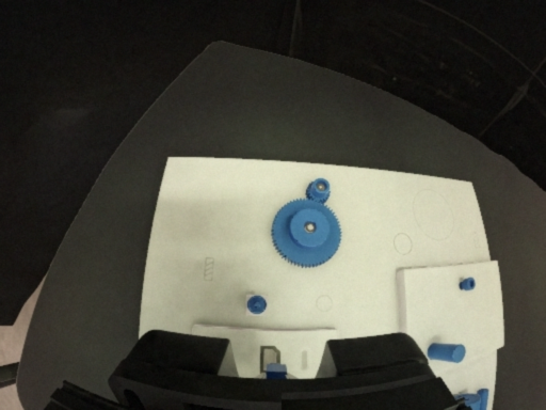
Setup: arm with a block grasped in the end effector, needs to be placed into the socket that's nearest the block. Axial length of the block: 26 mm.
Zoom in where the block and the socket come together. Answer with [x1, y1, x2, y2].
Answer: [210, 300, 320, 410]
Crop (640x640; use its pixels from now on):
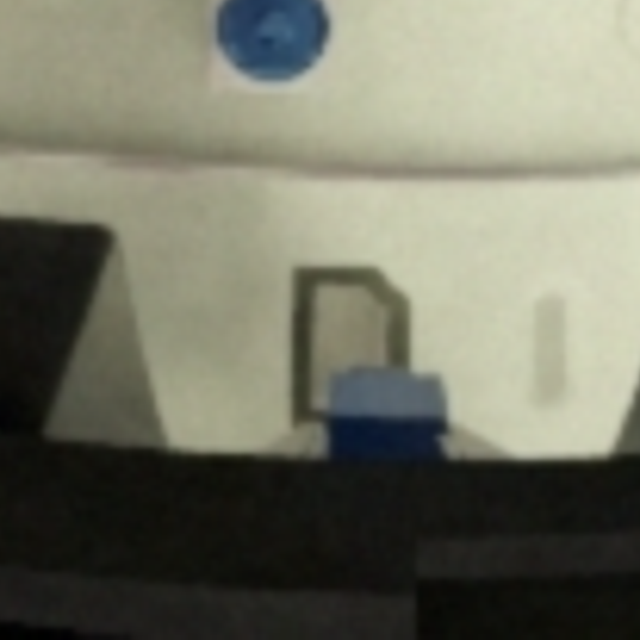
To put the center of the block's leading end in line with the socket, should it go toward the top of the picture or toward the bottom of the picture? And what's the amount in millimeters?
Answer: up, 5.3 mm
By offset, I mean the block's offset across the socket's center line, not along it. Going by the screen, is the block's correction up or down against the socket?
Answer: The correction is up on the screen.
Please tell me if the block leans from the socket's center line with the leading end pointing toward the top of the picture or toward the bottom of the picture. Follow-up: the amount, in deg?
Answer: up, 4°
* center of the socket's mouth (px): (350, 349)
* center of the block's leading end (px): (381, 430)
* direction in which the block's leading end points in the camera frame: [0.01, 0.34, 0.94]
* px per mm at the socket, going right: 7.5
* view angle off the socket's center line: 12°
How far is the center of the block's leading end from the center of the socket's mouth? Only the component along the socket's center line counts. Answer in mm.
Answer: Unclear when looking along the axis: probably 21 to 42 mm. A look from the side would help.
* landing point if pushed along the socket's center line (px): (366, 386)
